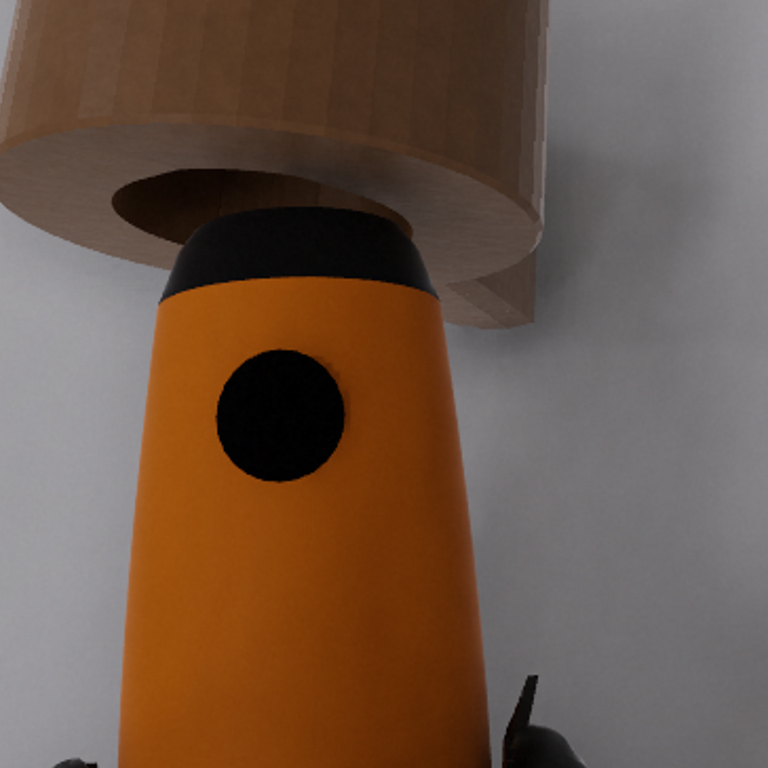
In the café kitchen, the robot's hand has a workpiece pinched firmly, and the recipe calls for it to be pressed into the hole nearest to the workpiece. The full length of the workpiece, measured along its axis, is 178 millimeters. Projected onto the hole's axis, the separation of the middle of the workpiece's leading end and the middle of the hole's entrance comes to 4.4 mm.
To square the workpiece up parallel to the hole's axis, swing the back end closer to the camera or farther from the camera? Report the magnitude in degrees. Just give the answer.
0°
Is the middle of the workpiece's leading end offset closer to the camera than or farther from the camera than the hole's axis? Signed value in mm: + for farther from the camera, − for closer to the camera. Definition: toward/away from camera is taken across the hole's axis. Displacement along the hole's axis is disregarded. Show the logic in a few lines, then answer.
Leading end at x=298, y=233, hole at x=262, y=221
Gap along the axis ≈ 4.4 mm
Pushed straight in, it lands at x=303, y=182
Its miss has a component of 44.2 px closer to the camera
Scale that way ≈ 3.36 px/mm
Offset = 44.2 / 3.36 = 13.2 mm
=> -13.2
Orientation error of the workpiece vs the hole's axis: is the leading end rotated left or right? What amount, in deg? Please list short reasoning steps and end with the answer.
Leading end at x=298, y=233
30 mm back along its center line: x=303, y=634
If it were straight, that would be at x=255, y=631
The difference has a component of 47.4 px right
At about 13.8 px/mm, that's 47.4 / 13.8 = 3.4 mm
Its back end leans asin(3.4 / 30) = 7° that way, so its leading end points left
=> 7° left
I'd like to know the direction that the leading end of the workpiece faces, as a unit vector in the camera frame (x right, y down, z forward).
[-0.02, -0.93, 0.36]
